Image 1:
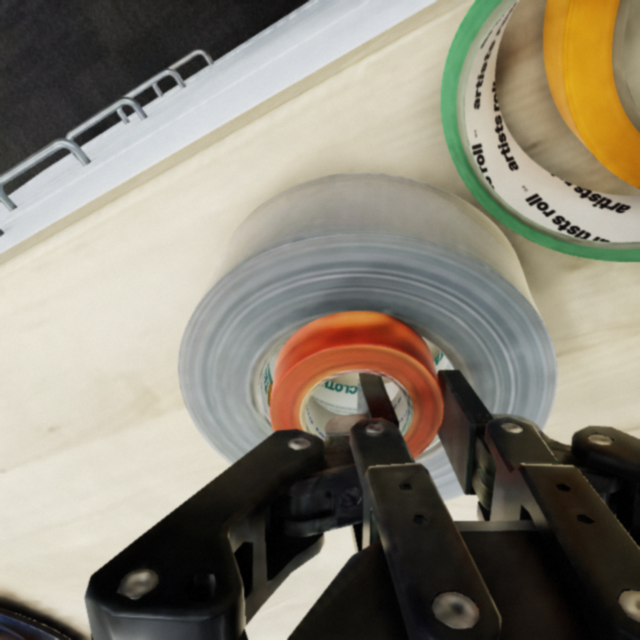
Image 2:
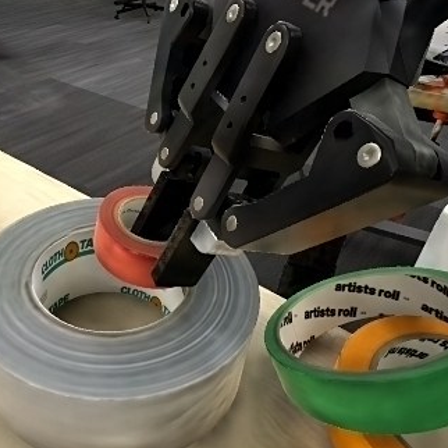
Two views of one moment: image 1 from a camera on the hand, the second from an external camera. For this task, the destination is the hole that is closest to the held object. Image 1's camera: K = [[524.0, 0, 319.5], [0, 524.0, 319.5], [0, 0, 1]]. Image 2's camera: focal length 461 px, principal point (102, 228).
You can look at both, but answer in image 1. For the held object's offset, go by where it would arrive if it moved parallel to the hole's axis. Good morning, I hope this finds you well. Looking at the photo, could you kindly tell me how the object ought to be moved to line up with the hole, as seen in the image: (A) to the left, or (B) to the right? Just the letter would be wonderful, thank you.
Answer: B
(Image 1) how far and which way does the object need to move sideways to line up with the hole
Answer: 2.1 mm right
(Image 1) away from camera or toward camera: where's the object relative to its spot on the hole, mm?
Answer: toward camera, 19.3 mm
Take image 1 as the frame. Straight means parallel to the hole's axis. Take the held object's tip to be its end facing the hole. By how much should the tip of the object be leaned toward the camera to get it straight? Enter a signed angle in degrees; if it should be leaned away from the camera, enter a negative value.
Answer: 6°
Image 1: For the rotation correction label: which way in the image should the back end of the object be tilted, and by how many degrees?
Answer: Left, 6°
